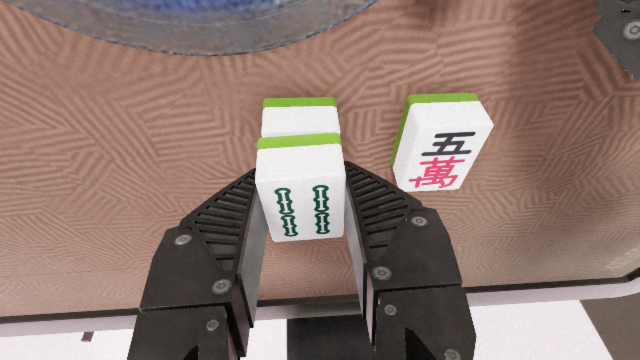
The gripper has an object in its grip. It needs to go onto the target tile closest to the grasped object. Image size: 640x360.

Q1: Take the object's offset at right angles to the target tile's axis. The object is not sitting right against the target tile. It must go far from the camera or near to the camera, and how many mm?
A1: Far from the camera, by 1.8 mm.

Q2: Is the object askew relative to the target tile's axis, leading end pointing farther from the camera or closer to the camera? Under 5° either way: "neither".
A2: neither

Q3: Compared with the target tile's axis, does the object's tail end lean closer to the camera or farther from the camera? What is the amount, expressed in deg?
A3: 0°

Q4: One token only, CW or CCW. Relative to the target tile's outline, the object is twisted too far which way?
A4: CCW

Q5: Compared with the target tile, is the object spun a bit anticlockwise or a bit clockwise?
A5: anticlockwise

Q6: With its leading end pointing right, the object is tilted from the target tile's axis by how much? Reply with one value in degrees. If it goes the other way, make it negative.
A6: 0

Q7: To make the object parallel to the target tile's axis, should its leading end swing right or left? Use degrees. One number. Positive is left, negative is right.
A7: 0

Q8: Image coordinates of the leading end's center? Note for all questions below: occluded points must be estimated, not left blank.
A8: (302, 170)

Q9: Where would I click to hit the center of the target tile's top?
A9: (301, 168)

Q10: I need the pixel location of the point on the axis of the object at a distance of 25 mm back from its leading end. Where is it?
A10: (304, 213)

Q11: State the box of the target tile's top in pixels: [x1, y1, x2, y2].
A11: [260, 129, 341, 198]

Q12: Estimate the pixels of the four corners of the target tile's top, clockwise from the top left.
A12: (260, 131), (341, 129), (334, 196), (270, 198)

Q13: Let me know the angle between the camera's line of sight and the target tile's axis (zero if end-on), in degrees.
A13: 48°

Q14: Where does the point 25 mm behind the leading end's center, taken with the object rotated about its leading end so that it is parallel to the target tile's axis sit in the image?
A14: (304, 213)

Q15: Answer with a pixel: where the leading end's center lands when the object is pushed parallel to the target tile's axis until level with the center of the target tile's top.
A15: (302, 165)
